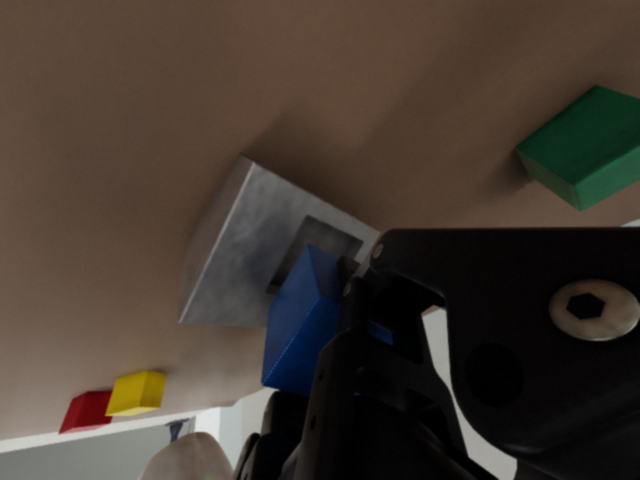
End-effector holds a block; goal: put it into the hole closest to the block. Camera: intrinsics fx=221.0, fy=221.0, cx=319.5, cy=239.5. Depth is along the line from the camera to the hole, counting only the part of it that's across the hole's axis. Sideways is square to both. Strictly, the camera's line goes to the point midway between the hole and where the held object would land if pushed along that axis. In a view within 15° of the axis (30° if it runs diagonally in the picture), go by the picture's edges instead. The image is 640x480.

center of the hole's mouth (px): (318, 265)
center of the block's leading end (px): (322, 291)
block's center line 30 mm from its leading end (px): (331, 327)
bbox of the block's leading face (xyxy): [268, 241, 375, 332]
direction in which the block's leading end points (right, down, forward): [-0.14, -0.37, 0.92]
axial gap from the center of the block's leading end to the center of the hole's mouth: 13.1 mm
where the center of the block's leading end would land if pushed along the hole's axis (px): (312, 280)
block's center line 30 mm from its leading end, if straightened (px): (351, 326)
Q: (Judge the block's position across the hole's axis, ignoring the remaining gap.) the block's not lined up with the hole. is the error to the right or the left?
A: to the left
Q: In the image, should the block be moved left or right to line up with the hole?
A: Right
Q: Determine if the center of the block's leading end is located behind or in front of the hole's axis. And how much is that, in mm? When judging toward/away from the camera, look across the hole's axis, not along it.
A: behind, 6.3 mm
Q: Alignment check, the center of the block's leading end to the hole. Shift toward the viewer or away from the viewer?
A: toward
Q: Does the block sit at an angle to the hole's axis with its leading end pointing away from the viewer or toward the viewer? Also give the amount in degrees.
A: away, 16.6 deg
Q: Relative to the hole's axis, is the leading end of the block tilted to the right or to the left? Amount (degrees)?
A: right, 14.1 deg
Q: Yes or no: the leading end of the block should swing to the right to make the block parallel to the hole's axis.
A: no
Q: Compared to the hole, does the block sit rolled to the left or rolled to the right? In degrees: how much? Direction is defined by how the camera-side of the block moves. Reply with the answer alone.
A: left, 0.7 deg
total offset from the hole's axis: 11.3 mm
